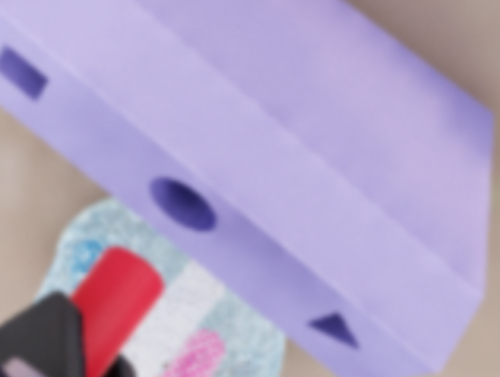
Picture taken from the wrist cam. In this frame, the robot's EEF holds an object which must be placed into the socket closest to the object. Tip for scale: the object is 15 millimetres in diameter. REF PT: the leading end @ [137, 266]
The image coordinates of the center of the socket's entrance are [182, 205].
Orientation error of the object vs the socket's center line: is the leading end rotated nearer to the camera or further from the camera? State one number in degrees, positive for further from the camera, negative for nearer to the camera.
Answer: -3
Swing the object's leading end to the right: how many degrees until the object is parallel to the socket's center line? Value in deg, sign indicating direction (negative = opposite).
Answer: -2
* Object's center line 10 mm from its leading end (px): [109, 303]
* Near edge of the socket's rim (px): [193, 189]
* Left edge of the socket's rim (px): [150, 182]
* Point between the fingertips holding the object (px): [57, 353]
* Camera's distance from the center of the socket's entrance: 20.2 cm
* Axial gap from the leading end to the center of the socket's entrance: 16 mm
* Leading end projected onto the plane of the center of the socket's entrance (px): [179, 207]
